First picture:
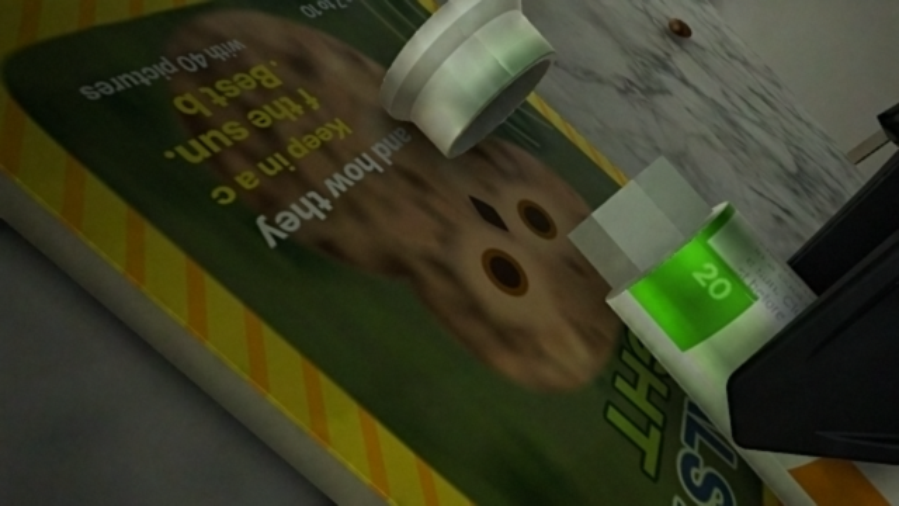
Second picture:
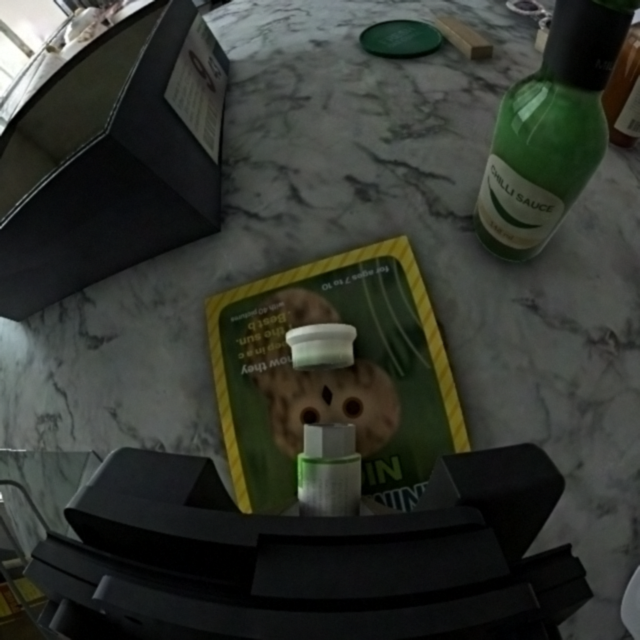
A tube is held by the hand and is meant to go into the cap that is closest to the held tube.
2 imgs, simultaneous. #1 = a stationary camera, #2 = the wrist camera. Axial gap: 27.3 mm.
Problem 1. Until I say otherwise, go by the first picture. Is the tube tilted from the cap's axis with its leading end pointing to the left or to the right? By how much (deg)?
Right, 1 degree
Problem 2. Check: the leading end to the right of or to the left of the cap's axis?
Right
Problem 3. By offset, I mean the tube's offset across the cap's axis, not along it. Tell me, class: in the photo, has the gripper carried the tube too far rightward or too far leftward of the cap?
It has carried it too far rightward.
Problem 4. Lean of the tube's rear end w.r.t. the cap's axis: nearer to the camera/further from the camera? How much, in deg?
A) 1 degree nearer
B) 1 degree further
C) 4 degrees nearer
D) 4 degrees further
C
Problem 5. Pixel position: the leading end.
(614,195)
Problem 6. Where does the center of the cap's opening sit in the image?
(501,107)
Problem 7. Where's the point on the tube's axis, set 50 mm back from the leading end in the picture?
(800,402)
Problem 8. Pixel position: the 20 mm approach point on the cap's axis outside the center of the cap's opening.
(571,183)
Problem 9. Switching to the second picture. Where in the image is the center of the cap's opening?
(323,366)
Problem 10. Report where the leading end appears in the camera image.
(329,424)
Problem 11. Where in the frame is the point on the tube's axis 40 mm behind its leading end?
(329,508)
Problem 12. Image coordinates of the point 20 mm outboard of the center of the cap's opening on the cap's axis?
(326,409)
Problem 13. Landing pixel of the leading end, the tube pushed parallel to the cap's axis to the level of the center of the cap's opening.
(324,365)
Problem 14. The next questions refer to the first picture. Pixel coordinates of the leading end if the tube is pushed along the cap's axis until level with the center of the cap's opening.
(518,91)
